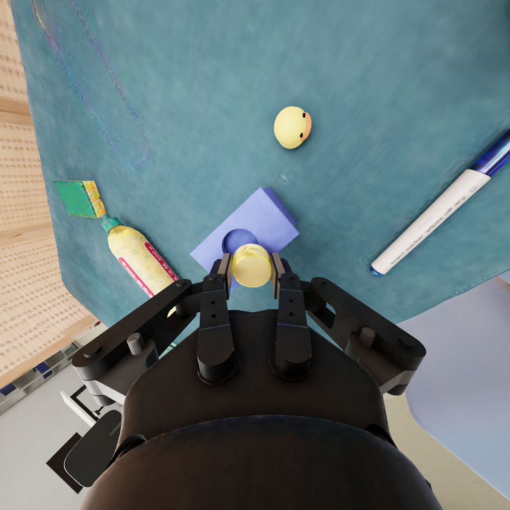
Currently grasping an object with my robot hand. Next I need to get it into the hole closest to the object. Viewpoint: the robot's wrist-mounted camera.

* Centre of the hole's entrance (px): (240, 246)
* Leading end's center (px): (251, 260)
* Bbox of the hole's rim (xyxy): [221, 228, 258, 263]
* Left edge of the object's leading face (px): (232, 260)
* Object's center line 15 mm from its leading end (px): (251, 267)
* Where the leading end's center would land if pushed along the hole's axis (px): (251, 257)

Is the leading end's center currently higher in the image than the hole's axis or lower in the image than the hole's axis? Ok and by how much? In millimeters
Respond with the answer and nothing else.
11.0 mm lower

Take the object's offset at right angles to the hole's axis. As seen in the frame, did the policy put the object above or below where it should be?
Below

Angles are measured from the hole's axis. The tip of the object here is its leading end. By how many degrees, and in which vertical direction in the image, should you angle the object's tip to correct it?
9° down
